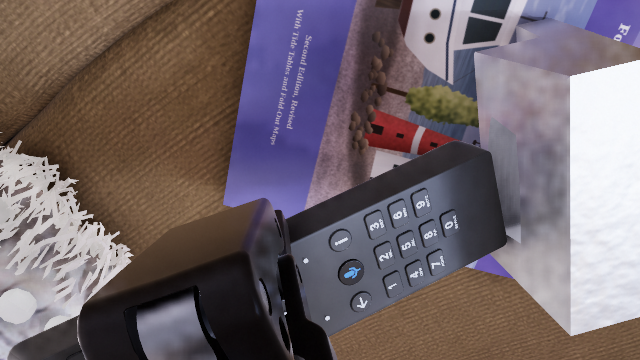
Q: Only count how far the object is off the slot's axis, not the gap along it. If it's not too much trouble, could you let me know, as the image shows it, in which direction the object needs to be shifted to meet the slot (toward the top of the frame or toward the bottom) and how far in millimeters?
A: Toward the top of the frame, 1.4 mm

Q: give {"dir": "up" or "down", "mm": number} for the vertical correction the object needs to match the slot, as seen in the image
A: {"dir": "up", "mm": 1.4}

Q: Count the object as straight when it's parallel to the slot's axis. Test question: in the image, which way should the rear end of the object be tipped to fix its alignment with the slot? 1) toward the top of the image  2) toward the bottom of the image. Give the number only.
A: 1

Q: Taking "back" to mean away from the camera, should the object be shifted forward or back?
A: forward

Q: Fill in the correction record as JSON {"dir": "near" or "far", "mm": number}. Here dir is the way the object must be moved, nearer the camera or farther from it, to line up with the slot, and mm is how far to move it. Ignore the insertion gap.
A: {"dir": "near", "mm": 11.6}

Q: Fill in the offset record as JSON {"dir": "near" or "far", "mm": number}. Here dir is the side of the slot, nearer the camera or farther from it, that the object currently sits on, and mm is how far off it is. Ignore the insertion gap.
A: {"dir": "far", "mm": 11.6}

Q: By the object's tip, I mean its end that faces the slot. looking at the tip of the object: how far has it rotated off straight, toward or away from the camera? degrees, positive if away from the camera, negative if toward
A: +7°

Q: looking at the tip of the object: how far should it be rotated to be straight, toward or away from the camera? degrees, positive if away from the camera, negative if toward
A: -7°
